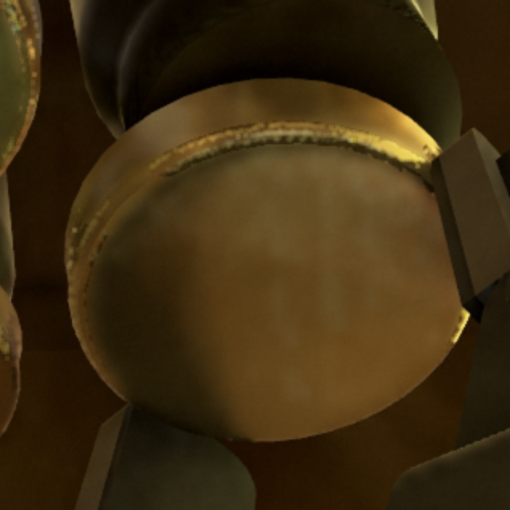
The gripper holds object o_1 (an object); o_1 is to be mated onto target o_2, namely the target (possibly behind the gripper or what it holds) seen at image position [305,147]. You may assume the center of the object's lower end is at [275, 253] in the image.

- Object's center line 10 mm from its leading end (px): [284, 302]
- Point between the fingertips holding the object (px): [334, 343]
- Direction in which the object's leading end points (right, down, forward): [-0.24, -0.62, 0.75]
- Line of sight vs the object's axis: 37°
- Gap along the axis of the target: 0.0082 m
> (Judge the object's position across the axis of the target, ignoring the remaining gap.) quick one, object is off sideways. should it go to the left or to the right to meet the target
to the right
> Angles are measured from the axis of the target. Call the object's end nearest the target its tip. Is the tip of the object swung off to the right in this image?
Yes.
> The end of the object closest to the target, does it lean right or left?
It leans right.
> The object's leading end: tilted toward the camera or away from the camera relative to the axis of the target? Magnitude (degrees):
Away, 8°
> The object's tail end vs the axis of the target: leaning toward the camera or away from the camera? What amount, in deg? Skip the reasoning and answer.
Toward, 8°
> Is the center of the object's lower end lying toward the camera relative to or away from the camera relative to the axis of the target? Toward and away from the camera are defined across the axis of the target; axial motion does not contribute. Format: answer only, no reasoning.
Away
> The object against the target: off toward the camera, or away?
away
